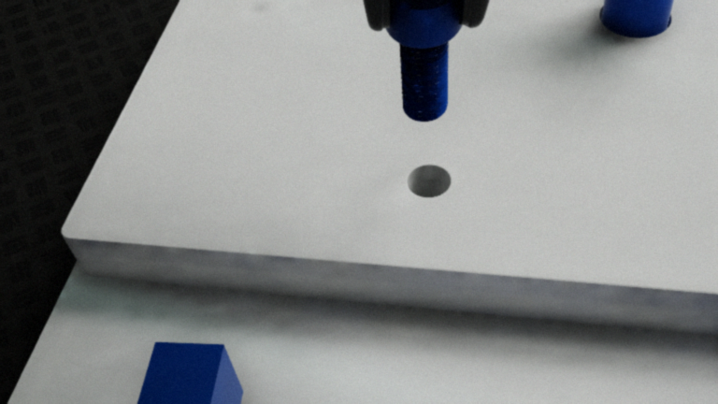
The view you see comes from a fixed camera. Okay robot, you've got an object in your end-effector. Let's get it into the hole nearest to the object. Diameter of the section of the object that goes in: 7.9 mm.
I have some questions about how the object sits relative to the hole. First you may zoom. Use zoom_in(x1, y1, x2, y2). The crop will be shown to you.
zoom_in(180, 0, 580, 400)
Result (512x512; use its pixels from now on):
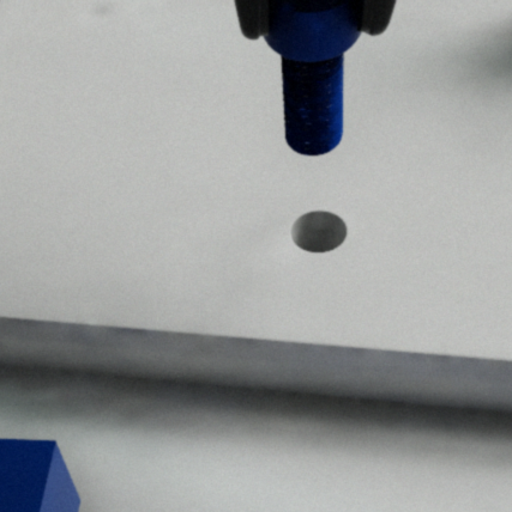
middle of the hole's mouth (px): [318, 231]
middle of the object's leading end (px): [314, 136]
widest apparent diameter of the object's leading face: 57 px
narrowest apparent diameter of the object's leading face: 42 px
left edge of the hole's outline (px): [290, 232]
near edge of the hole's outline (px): [319, 251]
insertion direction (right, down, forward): [0.09, 0.65, 0.76]
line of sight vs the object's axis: 42°
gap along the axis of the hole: 27.0 mm
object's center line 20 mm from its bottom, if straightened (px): [310, 18]
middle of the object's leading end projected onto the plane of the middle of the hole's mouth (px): [318, 262]
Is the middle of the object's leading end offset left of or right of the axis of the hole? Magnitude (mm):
left, 0.2 mm
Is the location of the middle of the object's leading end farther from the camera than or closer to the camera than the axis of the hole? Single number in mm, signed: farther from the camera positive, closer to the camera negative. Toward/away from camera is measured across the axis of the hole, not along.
-6.7
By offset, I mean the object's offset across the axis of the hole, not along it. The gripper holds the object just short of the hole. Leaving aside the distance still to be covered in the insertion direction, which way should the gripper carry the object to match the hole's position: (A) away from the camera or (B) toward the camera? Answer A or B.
A
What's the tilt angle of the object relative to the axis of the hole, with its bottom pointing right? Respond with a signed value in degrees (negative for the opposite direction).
0
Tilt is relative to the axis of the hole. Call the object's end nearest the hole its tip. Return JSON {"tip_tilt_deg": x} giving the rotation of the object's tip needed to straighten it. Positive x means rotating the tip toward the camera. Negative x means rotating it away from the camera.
{"tip_tilt_deg": 5}
